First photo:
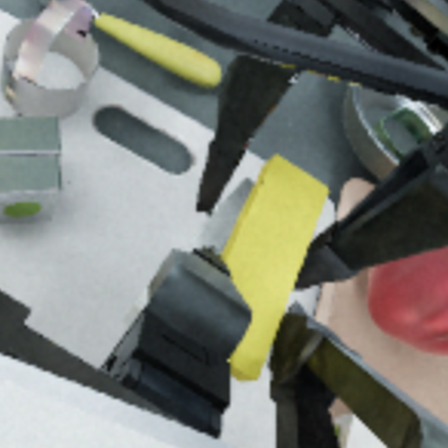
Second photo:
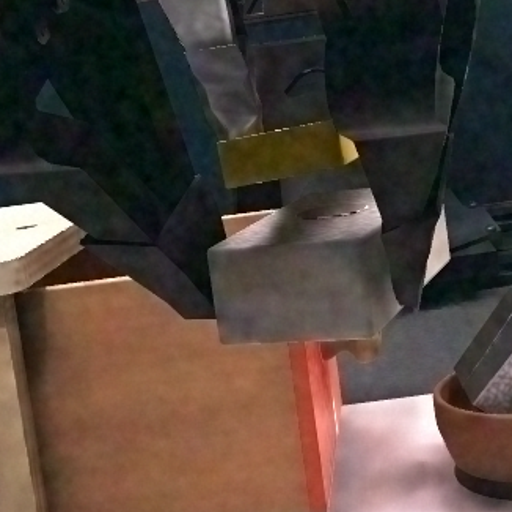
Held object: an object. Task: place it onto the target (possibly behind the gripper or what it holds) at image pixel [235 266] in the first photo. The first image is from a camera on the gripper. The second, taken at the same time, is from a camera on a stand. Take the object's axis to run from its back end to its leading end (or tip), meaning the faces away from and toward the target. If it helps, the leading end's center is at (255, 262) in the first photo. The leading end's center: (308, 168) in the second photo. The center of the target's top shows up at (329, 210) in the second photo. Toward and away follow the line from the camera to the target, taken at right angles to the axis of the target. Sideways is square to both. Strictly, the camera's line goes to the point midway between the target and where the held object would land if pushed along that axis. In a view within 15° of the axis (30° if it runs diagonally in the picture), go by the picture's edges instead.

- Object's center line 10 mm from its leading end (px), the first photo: (268, 255)
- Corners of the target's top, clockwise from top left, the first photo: (247, 173), (317, 236), (218, 384), (134, 302)
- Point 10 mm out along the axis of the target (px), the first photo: (246, 256)
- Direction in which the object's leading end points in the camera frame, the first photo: [-0.40, 0.47, 0.78]
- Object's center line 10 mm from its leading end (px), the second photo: (299, 126)
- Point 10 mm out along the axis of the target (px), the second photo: (323, 168)
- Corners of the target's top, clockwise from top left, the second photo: (193, 249), (306, 191), (441, 178), (360, 236)
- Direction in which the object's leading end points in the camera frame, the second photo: [0.19, 0.98, 0.00]
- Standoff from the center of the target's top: 10.3 mm
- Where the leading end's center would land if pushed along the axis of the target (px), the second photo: (314, 212)
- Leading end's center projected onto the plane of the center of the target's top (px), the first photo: (243, 272)
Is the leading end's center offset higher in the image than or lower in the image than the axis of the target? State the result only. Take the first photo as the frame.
Lower
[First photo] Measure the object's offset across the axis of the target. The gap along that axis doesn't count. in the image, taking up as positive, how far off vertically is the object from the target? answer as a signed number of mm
-3.4 mm
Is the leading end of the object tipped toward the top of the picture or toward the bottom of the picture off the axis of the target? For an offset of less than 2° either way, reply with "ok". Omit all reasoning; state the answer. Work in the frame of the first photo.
Up
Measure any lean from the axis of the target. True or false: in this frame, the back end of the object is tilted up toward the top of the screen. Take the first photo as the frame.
False
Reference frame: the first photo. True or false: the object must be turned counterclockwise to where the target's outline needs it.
False
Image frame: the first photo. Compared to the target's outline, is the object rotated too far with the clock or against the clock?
against
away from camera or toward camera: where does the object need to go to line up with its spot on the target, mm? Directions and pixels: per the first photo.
toward camera, 1.3 mm
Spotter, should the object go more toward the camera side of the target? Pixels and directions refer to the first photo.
Yes
